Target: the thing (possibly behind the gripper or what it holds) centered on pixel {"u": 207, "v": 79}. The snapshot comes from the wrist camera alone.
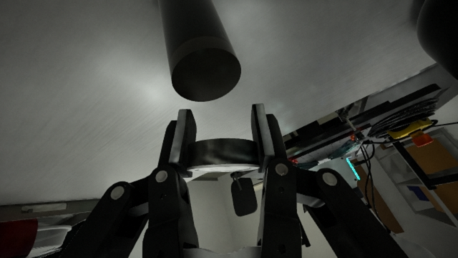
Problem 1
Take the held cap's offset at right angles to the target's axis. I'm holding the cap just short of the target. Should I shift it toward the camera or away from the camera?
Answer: I should shift it toward the camera.
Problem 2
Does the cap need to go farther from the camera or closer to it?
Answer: Closer to the camera, by 18.3 mm.
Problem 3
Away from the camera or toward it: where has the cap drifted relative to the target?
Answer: Away from it
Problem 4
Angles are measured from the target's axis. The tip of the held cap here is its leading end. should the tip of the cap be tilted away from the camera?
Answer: yes
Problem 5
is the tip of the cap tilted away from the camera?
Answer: no
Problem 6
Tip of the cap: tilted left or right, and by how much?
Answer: Right by 14°
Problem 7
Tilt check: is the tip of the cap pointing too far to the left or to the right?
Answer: right
